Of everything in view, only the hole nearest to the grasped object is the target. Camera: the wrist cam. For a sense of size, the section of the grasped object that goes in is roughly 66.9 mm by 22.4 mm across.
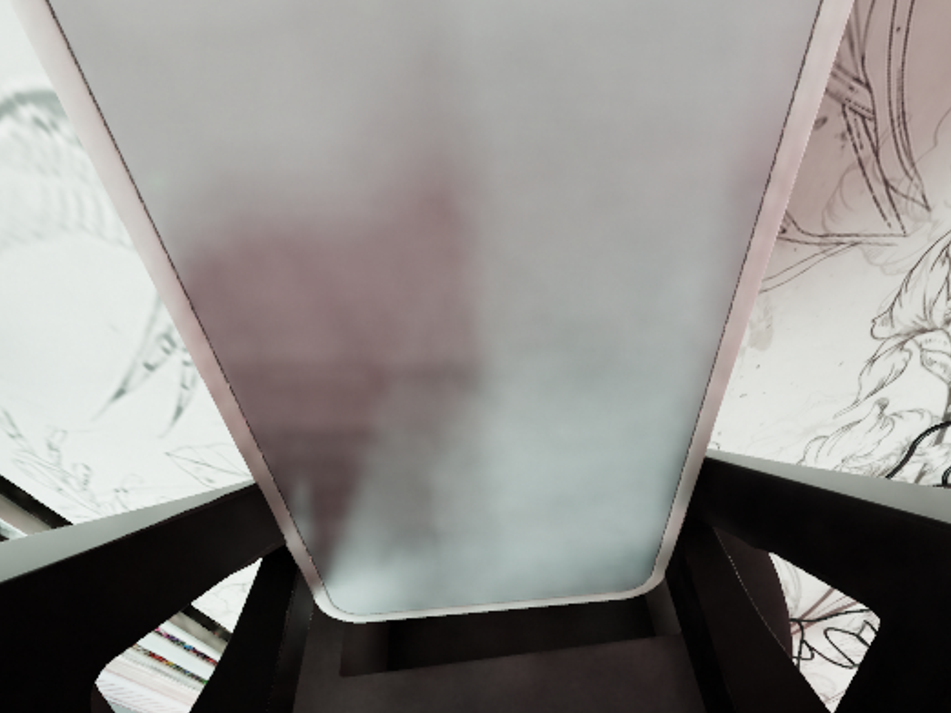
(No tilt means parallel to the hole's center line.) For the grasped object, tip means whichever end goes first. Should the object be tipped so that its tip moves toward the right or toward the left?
Its tip should move toward the right.
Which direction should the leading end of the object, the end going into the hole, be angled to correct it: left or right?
right
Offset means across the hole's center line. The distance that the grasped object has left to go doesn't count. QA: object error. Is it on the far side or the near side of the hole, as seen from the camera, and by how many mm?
Far side, 2.9 mm
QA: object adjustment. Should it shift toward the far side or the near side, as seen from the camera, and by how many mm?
Near side, 2.9 mm
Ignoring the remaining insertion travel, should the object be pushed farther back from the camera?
No.
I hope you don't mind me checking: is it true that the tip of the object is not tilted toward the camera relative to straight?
No
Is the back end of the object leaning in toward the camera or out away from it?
away
